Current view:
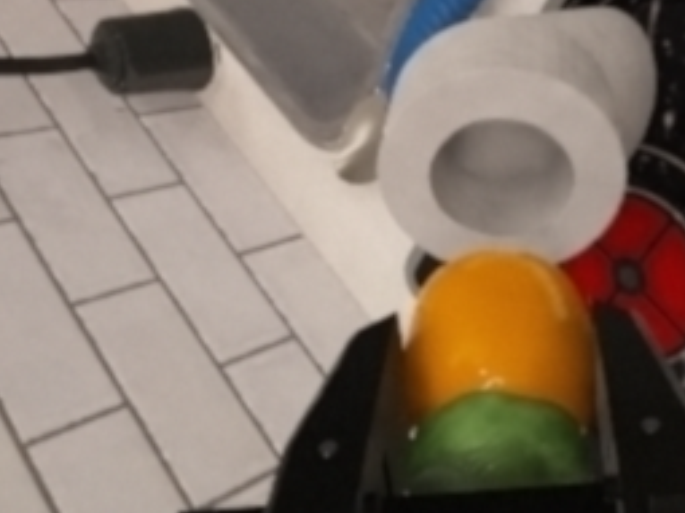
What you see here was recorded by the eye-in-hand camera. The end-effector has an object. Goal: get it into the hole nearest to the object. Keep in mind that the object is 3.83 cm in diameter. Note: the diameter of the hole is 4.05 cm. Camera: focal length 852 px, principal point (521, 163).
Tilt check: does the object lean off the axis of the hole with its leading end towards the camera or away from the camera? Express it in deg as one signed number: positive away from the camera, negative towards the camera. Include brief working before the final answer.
If it were straight, the object would be seen about 42° from end-on
It's seen about 50° from end-on
Its tail end leans 50 - 42 = 8° away from the camera, so its leading end points towards the camera
=> -8

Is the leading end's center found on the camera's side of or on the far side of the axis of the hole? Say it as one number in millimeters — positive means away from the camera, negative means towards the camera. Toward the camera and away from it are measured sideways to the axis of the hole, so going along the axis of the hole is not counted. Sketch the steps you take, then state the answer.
Leading end at (501, 290), hole at (501, 179)
Gap along the axis ≈ 56.3 mm
Pushed straight in, it lands at (505, 149)
Its miss has a component of 30.4 px towards the camera
Scale that way ≈ 3.01 px/mm
Offset = 30.4 / 3.01 = 10.1 mm
=> -10.1

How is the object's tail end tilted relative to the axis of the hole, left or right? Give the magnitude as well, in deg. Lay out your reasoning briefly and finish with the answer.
Leading end at (501, 290)
30 mm back along its center line: (500, 412)
If it were straight, that would be at (497, 398)
The difference has a component of 2.8 px right
At about 5.27 px/mm, that's 2.8 / 5.27 = 0.5 mm
Its tail end leans asin(0.5 / 30) = 1° that way, so its leading end points left
=> Right, 1°

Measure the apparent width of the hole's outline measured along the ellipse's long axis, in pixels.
146 px

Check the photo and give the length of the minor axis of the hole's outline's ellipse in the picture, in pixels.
118 px

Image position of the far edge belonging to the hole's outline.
(499, 236)
